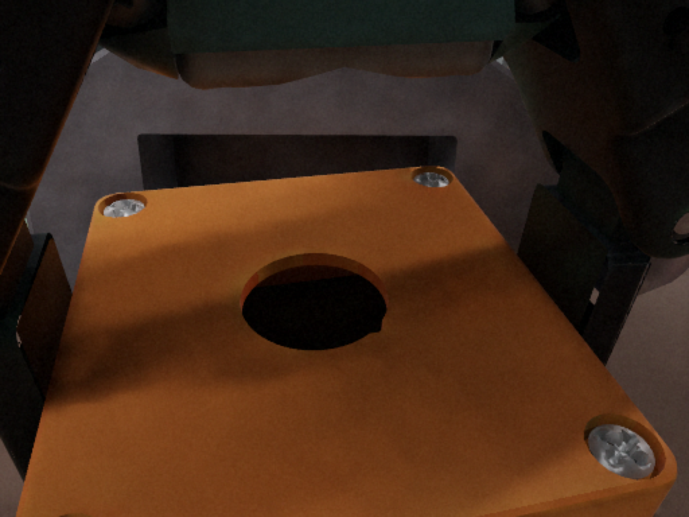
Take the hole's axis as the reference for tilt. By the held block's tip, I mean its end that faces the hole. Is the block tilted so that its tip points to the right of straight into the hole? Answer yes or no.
no
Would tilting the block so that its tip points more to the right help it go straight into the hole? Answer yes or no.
yes
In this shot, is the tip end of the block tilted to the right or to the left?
It's tilted to the left.
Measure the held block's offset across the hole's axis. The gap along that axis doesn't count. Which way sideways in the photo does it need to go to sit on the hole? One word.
right
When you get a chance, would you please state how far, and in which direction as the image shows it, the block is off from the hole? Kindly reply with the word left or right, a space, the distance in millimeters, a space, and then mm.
left 3.0 mm
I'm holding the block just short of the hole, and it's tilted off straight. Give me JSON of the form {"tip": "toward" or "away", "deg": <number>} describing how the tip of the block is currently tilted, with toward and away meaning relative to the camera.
{"tip": "toward", "deg": 12}
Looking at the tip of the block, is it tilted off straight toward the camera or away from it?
Toward
